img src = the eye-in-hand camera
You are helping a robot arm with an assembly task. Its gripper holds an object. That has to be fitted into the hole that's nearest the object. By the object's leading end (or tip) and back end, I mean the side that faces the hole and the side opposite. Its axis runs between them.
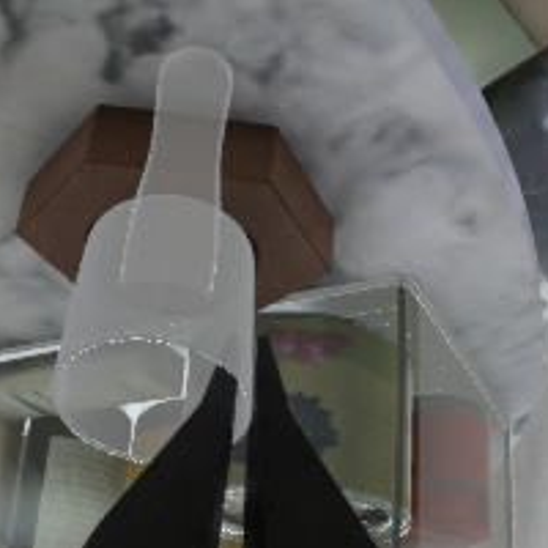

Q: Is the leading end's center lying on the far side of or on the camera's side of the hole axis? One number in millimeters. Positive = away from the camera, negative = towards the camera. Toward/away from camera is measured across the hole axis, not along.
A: -13.0
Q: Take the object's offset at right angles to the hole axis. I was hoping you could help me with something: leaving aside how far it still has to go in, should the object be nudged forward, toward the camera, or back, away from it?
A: back
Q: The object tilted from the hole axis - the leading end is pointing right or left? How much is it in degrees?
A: 0°
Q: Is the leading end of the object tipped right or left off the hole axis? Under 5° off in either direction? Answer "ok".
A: ok
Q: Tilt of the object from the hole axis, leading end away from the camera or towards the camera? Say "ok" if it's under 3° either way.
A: Away
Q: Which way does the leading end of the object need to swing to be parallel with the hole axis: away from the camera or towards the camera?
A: Towards
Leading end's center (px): [170, 256]
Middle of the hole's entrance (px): [172, 253]
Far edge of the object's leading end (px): [162, 312]
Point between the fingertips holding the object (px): [249, 354]
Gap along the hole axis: 8.5 mm
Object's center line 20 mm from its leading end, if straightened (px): [160, 325]
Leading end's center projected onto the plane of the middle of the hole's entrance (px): [174, 228]
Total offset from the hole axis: 13.0 mm
